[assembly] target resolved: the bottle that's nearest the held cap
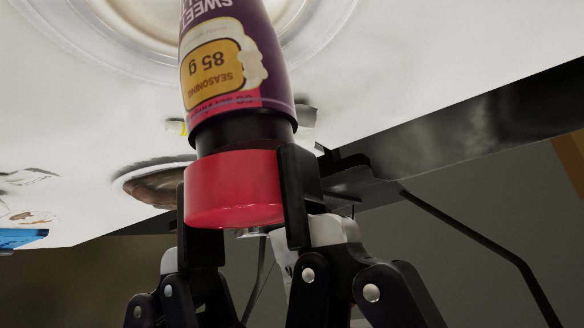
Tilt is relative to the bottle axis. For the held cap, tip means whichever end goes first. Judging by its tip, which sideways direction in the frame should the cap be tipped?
Left
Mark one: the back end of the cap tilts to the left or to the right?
left
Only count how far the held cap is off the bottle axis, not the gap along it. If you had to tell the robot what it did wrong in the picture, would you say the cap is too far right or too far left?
I'd say it's too far left.
